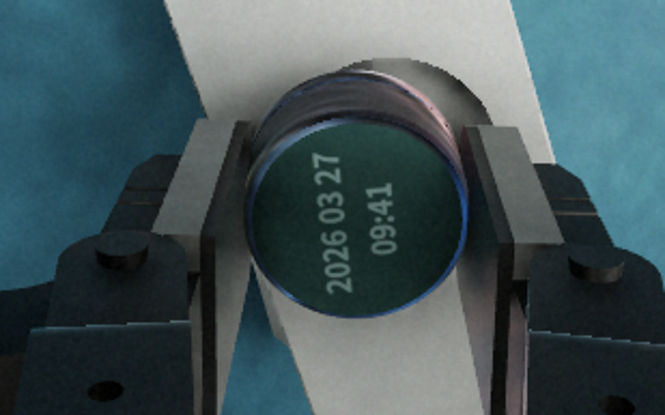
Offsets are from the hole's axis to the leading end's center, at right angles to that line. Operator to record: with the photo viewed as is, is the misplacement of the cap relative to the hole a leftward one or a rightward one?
Leftward
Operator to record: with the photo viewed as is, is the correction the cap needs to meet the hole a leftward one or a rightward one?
Rightward
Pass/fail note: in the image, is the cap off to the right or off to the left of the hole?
Off to the left
